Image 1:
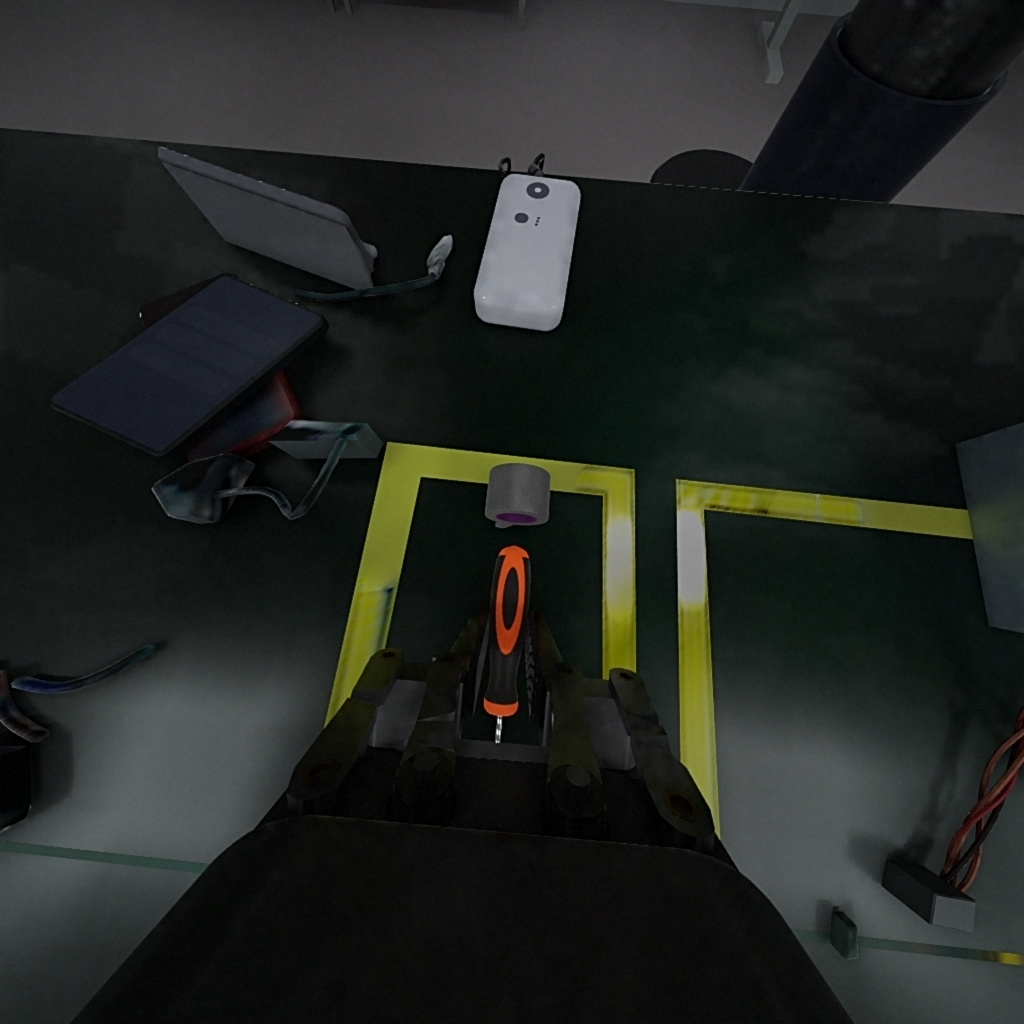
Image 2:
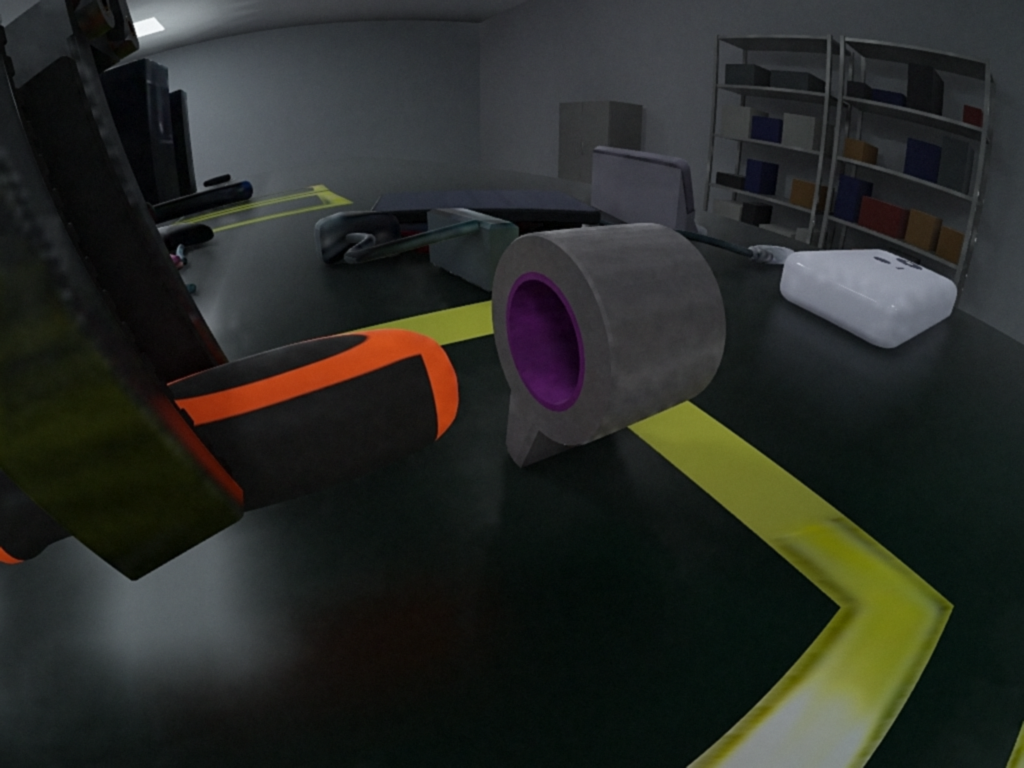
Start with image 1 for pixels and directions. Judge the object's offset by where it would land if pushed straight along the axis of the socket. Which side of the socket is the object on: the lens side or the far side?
the far side

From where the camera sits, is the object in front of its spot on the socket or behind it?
behind

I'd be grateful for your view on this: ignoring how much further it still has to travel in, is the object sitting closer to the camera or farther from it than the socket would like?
farther
